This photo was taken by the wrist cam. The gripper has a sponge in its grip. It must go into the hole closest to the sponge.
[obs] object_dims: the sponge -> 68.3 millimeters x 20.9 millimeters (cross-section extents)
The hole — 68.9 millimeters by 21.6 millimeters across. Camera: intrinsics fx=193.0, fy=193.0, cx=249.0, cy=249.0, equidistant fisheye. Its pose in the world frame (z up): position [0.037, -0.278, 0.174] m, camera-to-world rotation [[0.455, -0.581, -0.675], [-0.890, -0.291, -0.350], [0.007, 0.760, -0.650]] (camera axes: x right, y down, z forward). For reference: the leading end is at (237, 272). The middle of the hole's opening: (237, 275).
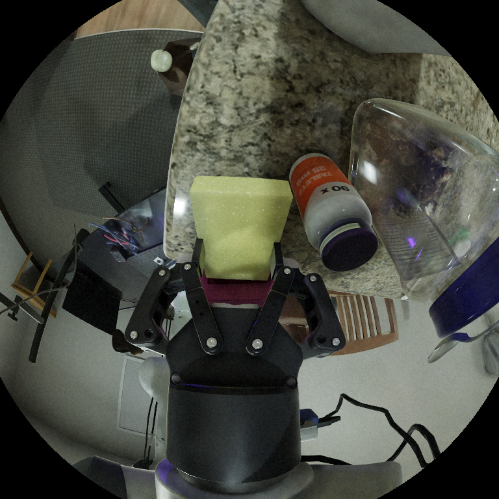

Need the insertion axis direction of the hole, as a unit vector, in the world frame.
[-0.86, -0.50, 0.00]

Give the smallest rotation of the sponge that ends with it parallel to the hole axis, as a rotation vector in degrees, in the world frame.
[-2, 3, 7]

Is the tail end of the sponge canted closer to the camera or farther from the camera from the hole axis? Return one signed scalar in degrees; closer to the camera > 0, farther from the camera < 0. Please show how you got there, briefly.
Leading end at (237, 272)
50 mm back along its center line: (238, 243)
If it were straight, that would be at (231, 241)
The difference has a component of 3.1 px closer to the camera
At about 0.8 px/mm, that's 3.1 / 0.8 = 3.9 mm
Its tail end leans asin(3.9 / 50) = 4° that way, so its leading end points farther from the camera
So: 4

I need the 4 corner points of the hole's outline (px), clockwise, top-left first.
(209, 268), (267, 266), (268, 282), (206, 284)

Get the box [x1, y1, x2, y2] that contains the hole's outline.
[206, 266, 268, 284]

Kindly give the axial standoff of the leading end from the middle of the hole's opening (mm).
4.7

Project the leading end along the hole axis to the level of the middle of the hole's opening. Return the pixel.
(237, 274)
